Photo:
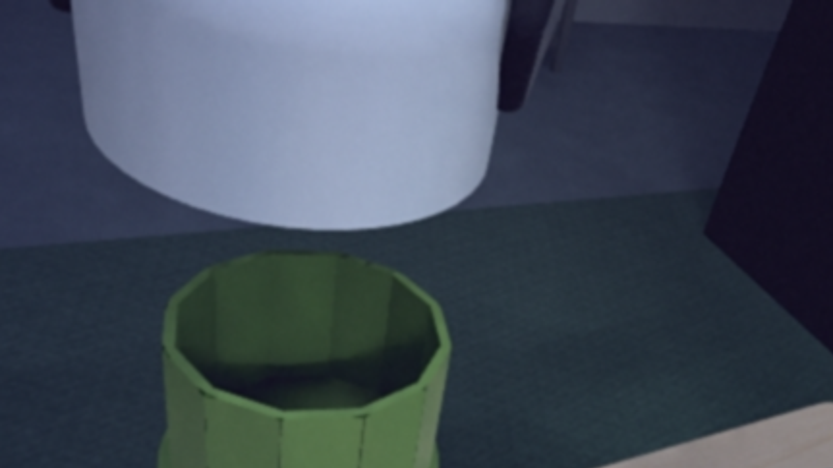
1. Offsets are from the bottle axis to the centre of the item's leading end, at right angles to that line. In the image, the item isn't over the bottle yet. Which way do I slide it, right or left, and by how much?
Right, 3 mm
